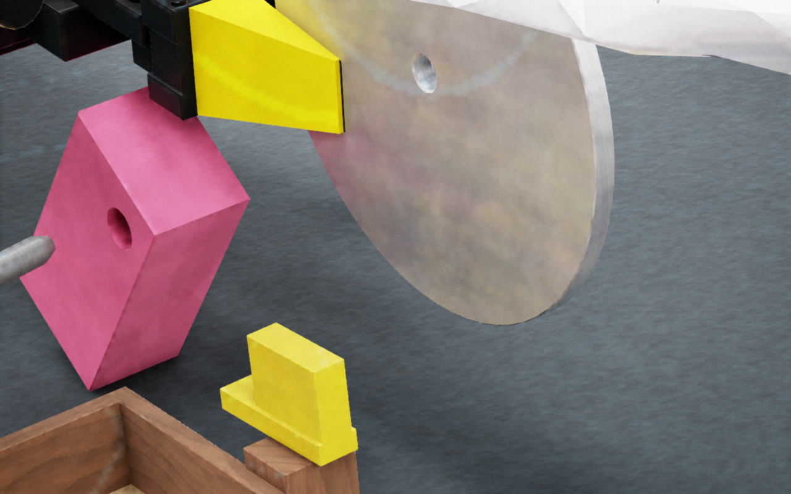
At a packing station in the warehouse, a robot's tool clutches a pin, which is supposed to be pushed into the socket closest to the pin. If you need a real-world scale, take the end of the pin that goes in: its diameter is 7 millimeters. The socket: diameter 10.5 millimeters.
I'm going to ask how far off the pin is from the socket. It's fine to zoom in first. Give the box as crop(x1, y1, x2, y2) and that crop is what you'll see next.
crop(0, 150, 220, 370)
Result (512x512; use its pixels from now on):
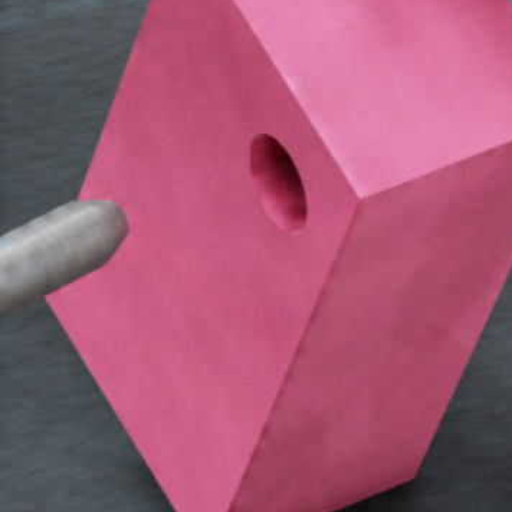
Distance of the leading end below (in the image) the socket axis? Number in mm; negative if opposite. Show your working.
Leading end at [115, 219], socket at [278, 184]
Gap along the axis ≈ 17.8 mm
Pushed straight in, it lands at [272, 159]
Its miss has a component of 25.5 px toward the top of the picture
Scale that way ≈ 10.25 px/mm
Offset = 25.5 / 10.25 = 2.5 mm
=> -2.5
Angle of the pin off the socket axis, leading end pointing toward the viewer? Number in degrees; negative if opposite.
-12
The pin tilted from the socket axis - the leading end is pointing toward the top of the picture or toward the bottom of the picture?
up
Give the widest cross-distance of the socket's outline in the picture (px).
107 px
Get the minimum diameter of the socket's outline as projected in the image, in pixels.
46 px
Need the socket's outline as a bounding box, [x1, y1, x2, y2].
[249, 133, 307, 234]
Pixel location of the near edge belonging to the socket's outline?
[299, 175]
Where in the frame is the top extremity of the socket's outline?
[258, 134]
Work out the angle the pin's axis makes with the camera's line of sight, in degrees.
54°
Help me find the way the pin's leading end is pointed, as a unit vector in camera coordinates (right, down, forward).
[0.66, -0.37, 0.66]
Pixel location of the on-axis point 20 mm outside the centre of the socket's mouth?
[102, 251]
